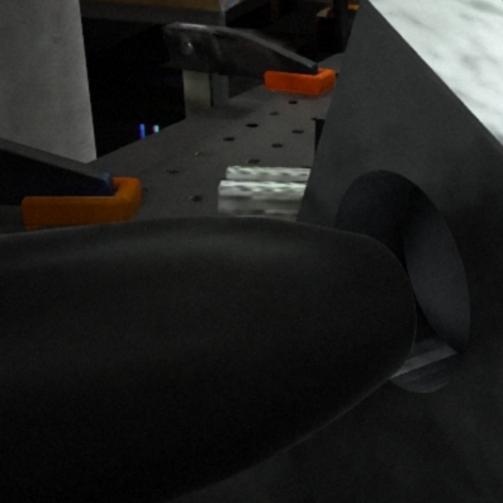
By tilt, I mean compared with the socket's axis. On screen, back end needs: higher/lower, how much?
Lower, 3.3°

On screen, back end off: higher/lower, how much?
Higher, 3.3°

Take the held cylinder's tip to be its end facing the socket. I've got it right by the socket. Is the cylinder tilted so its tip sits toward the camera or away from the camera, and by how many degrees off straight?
Tip away from the camera, 6.6°

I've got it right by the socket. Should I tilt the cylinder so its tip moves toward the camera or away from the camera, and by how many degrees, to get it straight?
Tip toward the camera, 6.6°

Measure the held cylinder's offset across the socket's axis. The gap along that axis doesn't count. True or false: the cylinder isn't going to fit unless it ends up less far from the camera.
True

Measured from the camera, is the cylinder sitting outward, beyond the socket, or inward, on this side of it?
Outward

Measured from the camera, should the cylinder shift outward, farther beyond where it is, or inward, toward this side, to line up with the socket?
Inward

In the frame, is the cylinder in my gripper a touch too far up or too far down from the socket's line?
down

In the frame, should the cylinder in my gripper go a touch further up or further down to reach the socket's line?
up

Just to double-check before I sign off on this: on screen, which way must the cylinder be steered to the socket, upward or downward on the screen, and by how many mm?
Upward, 3 mm
